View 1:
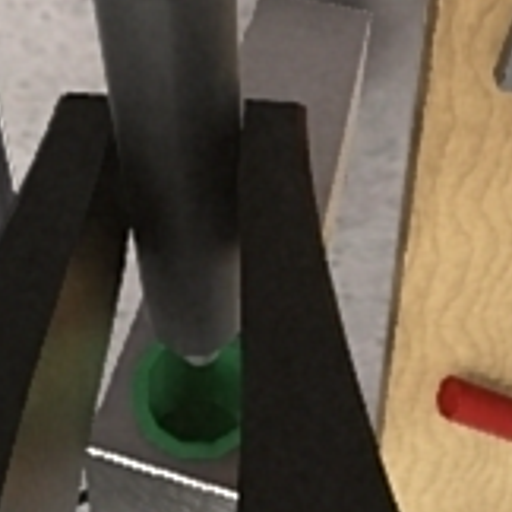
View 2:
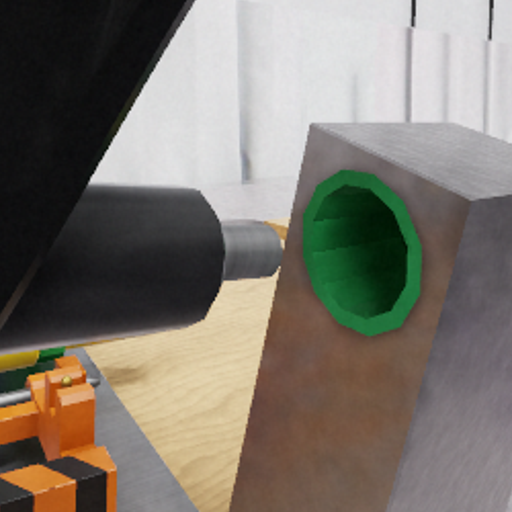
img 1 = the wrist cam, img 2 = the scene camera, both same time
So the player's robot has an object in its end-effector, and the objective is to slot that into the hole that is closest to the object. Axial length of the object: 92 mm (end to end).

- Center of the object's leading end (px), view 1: (200, 344)
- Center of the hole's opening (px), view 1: (198, 387)
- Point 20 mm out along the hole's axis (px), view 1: (199, 312)
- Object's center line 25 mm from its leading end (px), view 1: (192, 255)
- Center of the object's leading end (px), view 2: (266, 250)
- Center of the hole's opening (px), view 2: (355, 250)
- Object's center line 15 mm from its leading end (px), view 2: (155, 256)
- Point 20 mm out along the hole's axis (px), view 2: (230, 274)
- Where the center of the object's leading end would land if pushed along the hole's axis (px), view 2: (354, 236)
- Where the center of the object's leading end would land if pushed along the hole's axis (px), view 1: (200, 399)
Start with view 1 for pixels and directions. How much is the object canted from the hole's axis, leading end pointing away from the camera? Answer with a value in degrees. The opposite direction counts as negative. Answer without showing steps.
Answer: 6
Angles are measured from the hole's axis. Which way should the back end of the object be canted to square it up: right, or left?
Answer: It should be canted right.
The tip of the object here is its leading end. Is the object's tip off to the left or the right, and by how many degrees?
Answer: The right, 3°
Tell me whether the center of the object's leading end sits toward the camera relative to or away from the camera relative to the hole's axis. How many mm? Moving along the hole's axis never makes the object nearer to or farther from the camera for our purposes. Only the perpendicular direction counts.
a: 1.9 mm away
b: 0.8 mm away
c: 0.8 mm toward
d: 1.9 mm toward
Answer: d
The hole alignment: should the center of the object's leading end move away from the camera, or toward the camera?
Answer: Away
